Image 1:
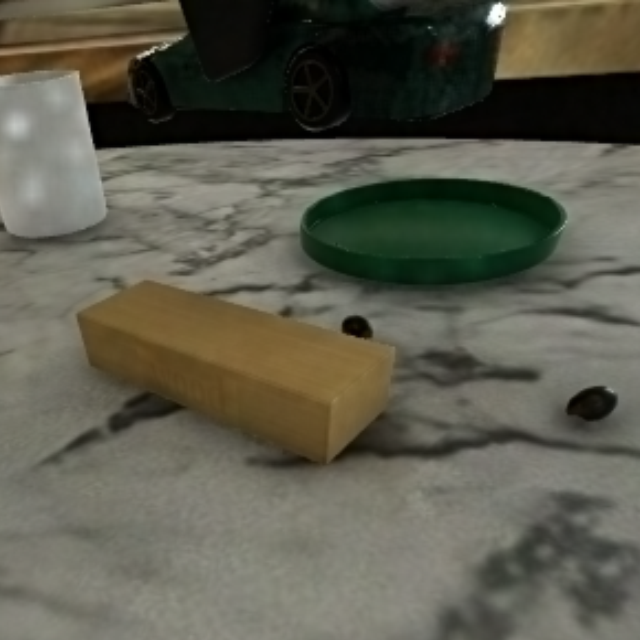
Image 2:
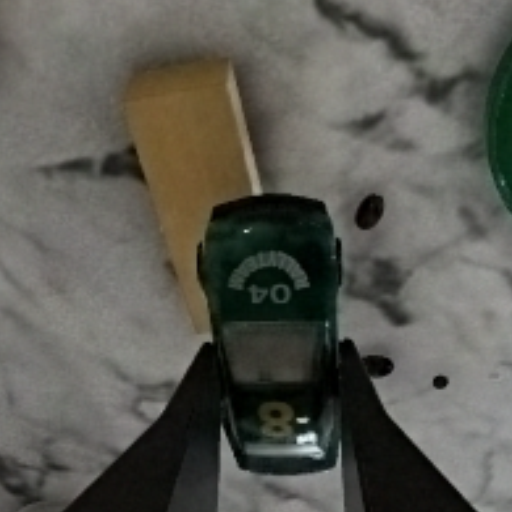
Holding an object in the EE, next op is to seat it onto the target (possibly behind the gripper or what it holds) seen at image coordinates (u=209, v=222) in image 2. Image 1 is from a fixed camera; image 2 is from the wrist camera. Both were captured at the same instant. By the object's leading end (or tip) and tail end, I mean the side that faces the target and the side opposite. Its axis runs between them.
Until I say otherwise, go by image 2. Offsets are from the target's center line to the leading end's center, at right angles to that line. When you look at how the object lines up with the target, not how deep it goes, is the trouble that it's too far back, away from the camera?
No
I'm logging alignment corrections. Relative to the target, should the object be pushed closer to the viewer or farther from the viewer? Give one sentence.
It should be pushed farther from the viewer.
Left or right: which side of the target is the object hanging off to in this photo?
right
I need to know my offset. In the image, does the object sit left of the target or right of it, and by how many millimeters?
Right of it, 16.6 mm
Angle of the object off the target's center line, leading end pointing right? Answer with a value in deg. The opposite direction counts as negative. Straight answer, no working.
1.0
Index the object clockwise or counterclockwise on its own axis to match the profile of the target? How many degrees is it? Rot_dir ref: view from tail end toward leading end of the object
6.4° counterclockwise
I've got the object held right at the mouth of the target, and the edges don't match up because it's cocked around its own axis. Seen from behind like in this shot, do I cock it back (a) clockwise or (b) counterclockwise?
b
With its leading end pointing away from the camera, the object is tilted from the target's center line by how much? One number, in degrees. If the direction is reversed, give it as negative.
0.4
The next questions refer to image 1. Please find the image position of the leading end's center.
[266, 112]
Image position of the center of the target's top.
[219, 328]
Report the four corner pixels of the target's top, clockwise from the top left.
[72, 313], [145, 277], [399, 346], [330, 405]
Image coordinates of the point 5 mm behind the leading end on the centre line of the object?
[265, 79]
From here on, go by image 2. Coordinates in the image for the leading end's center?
[276, 315]
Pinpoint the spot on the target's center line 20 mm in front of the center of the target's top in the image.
[203, 273]
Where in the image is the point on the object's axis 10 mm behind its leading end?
[275, 348]
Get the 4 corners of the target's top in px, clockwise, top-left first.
[118, 100], [227, 80], [286, 324], [195, 336]
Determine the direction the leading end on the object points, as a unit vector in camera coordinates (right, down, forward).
[0.05, -0.53, 0.85]
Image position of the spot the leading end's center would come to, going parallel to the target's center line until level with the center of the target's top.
[277, 217]
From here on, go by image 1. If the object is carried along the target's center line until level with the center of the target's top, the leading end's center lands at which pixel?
[268, 302]
